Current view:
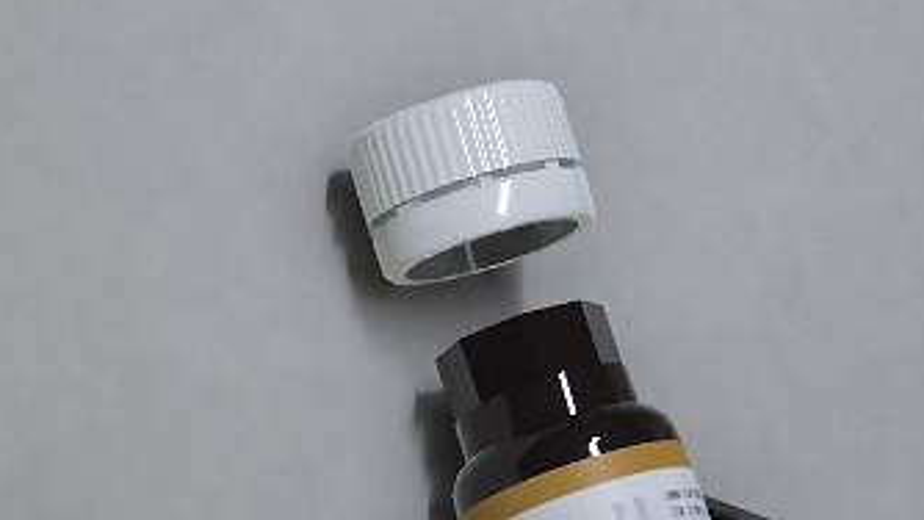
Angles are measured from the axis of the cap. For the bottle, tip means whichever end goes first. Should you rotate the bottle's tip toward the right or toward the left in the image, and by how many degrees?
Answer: Toward the right, 2°

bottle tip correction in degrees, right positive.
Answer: 2

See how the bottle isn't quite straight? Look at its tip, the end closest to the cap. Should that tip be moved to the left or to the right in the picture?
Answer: Right
